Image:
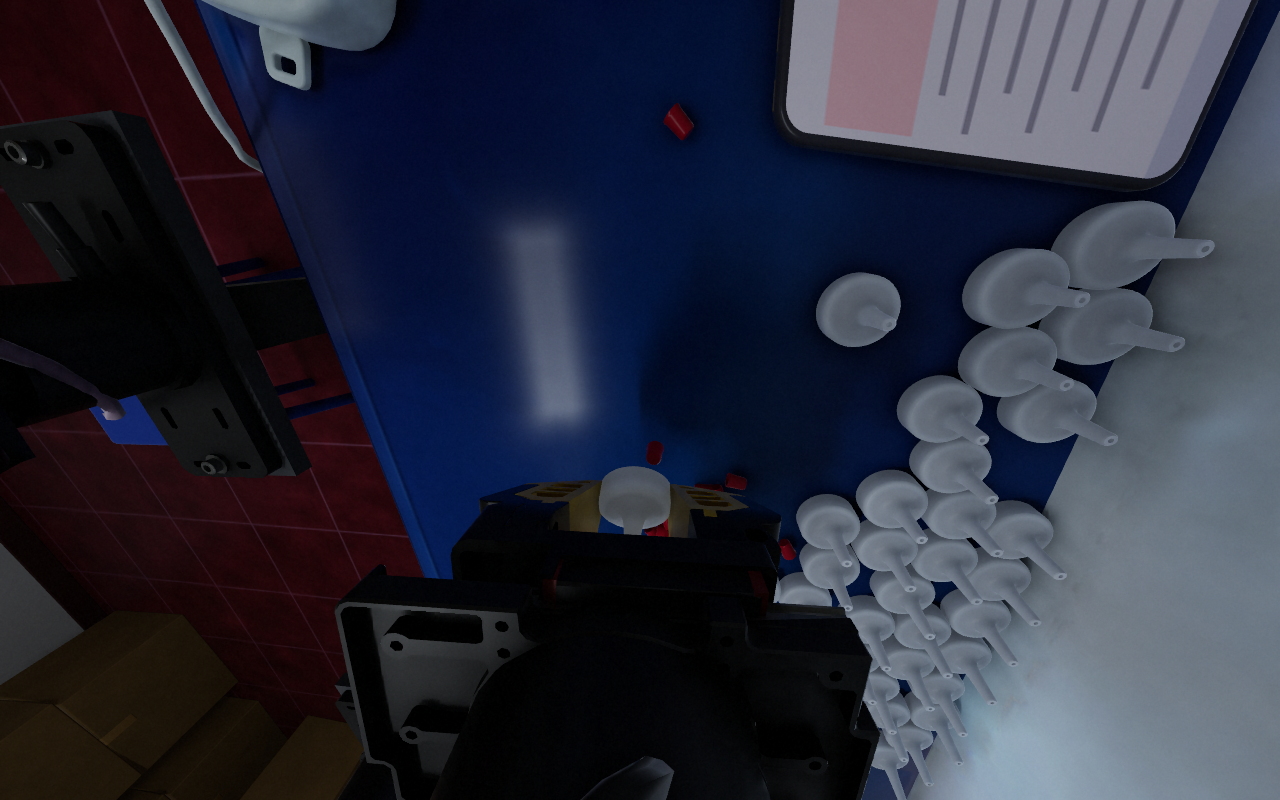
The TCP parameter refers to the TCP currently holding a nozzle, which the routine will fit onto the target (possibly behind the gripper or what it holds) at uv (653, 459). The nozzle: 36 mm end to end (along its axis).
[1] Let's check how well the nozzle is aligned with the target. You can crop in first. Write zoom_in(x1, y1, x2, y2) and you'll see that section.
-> zoom_in(560, 430, 690, 560)
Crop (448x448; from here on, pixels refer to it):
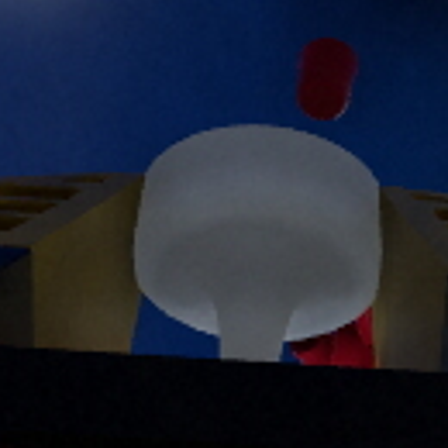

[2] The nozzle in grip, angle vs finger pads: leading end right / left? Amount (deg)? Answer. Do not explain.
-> 0 degrees

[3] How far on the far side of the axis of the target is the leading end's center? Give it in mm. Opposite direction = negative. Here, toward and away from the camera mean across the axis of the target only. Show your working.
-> Leading end at [262, 203], target at [321, 102]
Gap along the axis ≈ 11.5 mm
Pushed straight on, it lands at [273, 152]
Its miss has a component of 59.3 px to the far side
Scale that way ≈ 6.06 px/mm
Offset = 59.3 / 6.06 = 9.8 mm
Final answer: 9.8

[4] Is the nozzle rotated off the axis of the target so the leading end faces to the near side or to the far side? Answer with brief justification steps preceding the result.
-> If it were straight, the nozzle would be seen about 38° from end-on
It's seen about 54° from end-on
Its rear end leans 54 - 38 = 16° to the far side, so its leading end points to the near side
Final answer: near side

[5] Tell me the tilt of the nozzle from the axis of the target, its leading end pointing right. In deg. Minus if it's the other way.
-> -6

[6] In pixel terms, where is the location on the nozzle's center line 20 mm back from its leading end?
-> [251, 341]

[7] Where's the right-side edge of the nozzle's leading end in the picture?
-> [383, 218]

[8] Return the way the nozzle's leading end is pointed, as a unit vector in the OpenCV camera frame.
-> [0.06, -0.65, 0.76]

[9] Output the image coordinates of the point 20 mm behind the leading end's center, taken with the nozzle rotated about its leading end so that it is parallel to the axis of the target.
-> [238, 308]
